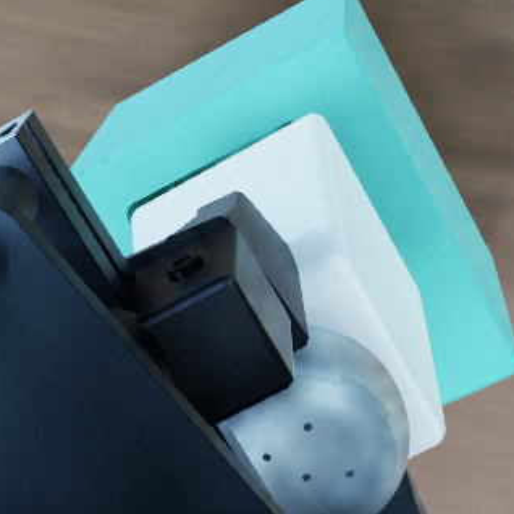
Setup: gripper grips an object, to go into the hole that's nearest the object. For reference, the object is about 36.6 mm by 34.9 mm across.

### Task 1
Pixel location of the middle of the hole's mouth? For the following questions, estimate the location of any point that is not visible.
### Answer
(260, 253)

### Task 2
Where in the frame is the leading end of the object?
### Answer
(276, 254)

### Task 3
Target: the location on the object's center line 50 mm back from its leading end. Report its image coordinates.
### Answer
(292, 385)

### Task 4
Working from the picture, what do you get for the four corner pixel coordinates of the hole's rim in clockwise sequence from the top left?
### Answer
(121, 209), (299, 115), (399, 297), (224, 379)

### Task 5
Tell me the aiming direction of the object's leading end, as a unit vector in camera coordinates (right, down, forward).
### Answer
[0.03, -0.36, 0.93]

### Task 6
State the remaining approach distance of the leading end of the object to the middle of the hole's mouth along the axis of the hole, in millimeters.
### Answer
17.8 mm

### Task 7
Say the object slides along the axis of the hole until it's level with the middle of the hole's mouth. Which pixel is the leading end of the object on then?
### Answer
(282, 219)

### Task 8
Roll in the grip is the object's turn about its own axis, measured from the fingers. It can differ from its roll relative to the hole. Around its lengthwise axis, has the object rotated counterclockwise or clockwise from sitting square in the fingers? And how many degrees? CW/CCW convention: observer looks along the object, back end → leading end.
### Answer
0°

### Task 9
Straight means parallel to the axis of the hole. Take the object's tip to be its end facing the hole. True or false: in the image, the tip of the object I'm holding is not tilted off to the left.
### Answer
False

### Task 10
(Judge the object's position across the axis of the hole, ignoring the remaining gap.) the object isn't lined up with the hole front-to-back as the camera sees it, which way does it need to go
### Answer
back, away from the camera

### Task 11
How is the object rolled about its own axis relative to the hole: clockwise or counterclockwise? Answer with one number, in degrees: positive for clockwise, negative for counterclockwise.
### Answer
0

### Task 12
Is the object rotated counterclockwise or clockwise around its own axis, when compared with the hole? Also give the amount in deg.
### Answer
0°

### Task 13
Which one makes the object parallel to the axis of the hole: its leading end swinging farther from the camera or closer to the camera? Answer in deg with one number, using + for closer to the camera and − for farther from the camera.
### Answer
2

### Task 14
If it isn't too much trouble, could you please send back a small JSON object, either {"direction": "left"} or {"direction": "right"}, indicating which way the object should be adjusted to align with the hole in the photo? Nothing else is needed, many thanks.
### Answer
{"direction": "left"}

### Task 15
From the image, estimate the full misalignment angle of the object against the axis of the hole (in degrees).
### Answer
6°
